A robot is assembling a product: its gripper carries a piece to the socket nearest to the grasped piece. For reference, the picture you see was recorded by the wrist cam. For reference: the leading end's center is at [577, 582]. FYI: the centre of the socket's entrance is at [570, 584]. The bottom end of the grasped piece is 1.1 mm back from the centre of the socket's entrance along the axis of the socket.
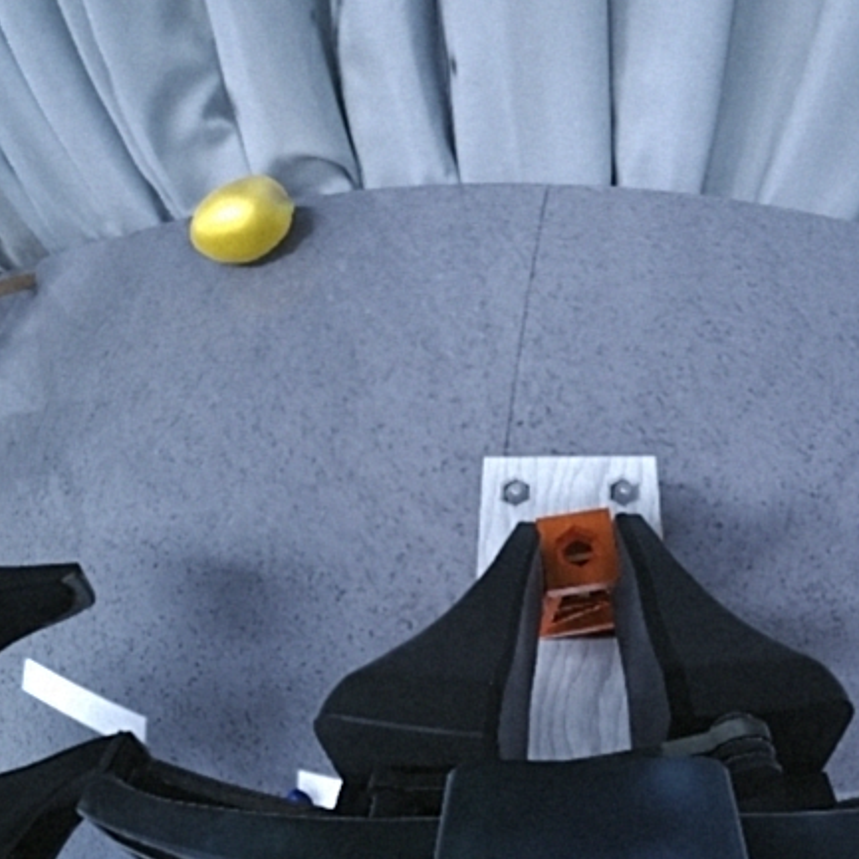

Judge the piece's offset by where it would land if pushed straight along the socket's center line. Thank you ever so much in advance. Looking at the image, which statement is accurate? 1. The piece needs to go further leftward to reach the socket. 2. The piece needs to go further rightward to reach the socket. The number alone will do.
1

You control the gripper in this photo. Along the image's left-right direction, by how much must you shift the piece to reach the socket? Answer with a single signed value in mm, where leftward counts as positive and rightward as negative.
+2 mm

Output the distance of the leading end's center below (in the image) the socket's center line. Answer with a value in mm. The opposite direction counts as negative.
0

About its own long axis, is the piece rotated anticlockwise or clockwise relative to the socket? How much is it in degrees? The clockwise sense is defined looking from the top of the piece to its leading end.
Anticlockwise, 9 degrees

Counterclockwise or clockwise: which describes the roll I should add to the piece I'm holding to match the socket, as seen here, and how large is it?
Clockwise, 9°.

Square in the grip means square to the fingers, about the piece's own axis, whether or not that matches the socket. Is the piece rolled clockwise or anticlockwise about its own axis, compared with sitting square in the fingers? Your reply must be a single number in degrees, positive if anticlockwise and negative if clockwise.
9

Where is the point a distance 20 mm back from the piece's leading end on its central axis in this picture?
[577, 568]

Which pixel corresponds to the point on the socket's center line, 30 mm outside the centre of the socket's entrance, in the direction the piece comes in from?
[569, 559]

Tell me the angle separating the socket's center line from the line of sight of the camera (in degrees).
12 degrees

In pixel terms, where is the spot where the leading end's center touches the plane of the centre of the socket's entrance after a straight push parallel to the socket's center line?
[577, 583]

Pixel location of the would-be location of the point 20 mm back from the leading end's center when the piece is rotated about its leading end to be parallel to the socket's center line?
[577, 566]
